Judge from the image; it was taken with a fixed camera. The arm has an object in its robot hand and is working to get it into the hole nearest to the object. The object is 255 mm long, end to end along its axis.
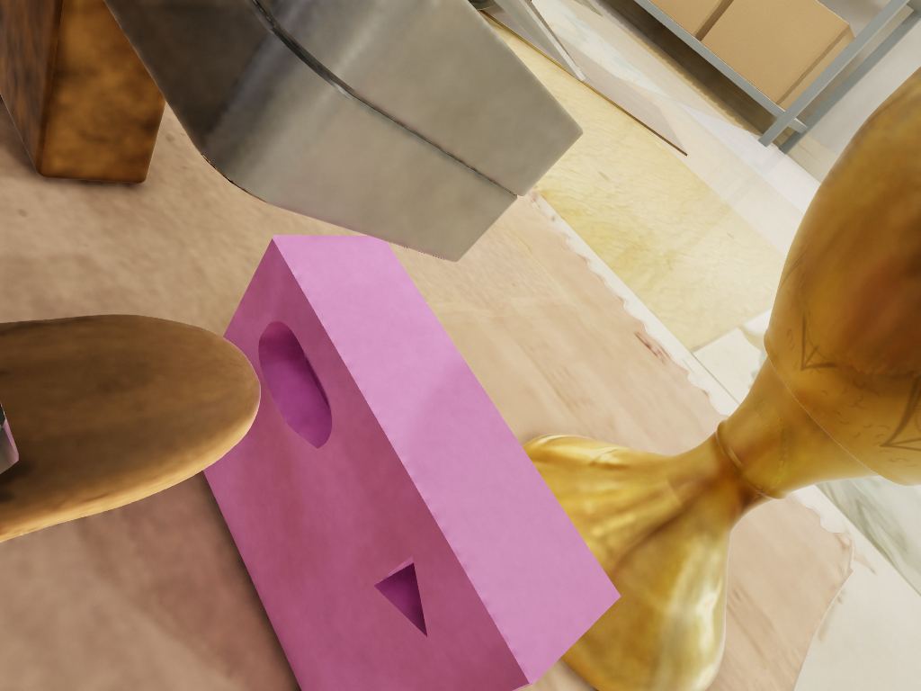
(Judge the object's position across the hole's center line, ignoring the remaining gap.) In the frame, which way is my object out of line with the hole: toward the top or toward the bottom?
top

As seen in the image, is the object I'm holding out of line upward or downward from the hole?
upward

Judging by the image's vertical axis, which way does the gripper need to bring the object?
Down
